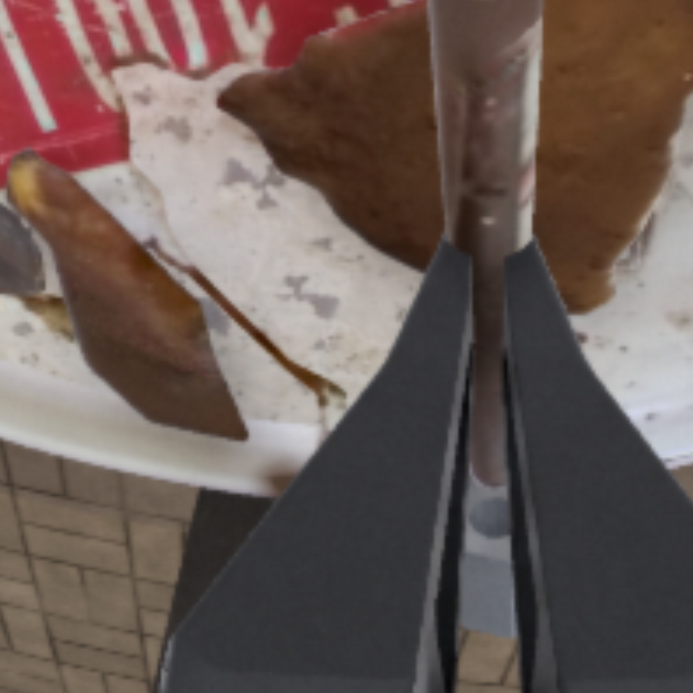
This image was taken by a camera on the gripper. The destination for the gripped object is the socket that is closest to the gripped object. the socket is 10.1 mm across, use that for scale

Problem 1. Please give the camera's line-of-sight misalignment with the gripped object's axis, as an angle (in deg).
27°
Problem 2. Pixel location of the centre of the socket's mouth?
(495,517)
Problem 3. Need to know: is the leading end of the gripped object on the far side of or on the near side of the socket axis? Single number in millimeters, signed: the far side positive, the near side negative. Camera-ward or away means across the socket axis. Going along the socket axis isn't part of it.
0.3
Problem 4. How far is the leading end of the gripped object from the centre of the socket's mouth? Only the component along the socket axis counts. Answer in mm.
13.9 mm
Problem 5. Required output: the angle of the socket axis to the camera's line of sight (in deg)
38°
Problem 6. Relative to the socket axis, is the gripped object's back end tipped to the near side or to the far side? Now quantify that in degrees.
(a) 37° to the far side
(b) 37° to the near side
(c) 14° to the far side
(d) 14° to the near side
d
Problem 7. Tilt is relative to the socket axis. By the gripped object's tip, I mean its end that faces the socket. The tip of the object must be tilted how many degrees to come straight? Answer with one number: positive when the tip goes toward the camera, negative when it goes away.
+14°
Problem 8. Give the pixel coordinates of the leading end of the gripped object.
(493,469)
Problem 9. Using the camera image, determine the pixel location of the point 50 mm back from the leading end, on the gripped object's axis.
(489,309)
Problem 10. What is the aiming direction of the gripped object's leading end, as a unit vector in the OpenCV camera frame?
[-0.05, 0.65, 0.76]
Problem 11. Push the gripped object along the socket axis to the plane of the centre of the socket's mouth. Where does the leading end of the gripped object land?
(495,516)
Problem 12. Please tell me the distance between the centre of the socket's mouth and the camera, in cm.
19.5 cm
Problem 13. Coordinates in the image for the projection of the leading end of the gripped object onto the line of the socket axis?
(494,471)
